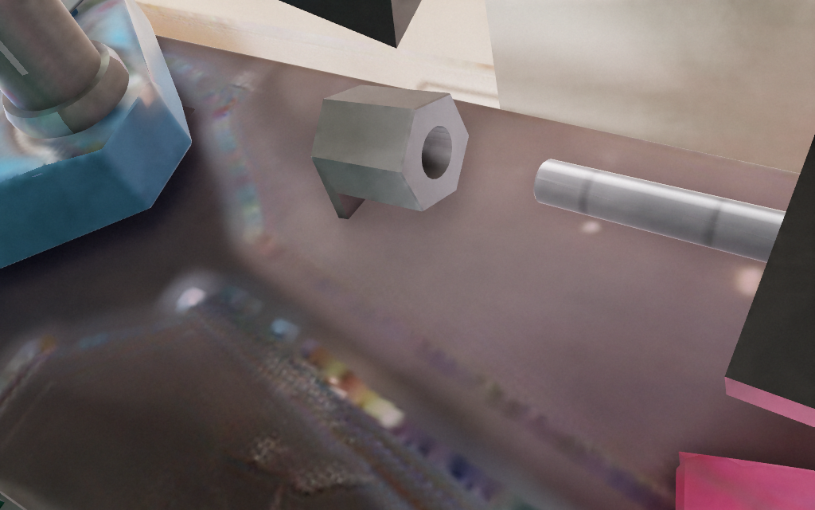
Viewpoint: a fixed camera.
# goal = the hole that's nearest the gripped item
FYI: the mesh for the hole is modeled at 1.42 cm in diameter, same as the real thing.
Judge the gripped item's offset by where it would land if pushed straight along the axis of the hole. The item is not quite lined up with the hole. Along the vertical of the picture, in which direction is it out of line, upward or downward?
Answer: Downward

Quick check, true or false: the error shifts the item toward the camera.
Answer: False

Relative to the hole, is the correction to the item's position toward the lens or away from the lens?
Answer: Toward the lens

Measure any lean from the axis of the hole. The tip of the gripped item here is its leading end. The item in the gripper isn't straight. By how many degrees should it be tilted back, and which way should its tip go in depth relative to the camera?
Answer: 2.1°, tip away from the camera

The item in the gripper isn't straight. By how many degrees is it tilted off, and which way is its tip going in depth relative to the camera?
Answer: 2.1°, tip toward the camera

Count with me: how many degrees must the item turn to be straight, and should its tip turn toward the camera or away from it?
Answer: 2.1 degrees, away from the camera.

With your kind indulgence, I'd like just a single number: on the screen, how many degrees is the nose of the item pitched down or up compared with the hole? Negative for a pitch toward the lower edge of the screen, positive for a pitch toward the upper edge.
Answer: +4.1°
